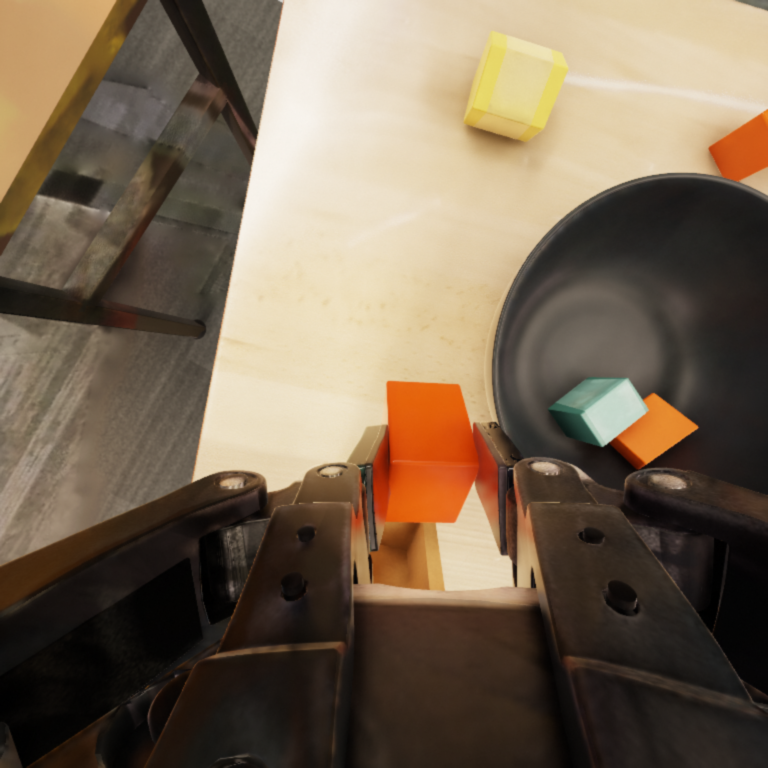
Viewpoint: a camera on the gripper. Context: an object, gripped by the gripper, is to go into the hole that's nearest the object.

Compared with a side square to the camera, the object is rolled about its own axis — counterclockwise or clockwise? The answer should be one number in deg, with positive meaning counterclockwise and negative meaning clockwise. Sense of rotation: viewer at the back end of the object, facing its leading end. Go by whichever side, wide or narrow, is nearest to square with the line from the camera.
+17
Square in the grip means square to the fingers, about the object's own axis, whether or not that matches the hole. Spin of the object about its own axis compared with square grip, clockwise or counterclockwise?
counterclockwise
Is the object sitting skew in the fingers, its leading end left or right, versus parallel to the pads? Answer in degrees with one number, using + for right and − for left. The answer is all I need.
-11
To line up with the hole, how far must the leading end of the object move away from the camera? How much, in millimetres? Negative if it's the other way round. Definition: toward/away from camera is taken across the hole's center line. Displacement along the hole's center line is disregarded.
-10
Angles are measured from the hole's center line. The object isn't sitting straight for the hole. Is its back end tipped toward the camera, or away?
Toward
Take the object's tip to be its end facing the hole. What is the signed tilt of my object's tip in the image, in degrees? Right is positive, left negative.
5°
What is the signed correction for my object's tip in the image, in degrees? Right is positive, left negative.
-5°
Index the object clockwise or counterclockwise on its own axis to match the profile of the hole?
clockwise
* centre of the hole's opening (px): [391, 545]
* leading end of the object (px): [414, 479]
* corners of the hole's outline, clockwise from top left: [360, 502], [422, 518], [430, 600], [350, 581]
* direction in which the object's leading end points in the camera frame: [-0.08, 0.74, 0.67]
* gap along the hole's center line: 26 mm
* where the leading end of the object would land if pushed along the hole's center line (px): [393, 525]
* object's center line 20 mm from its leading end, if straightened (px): [431, 438]
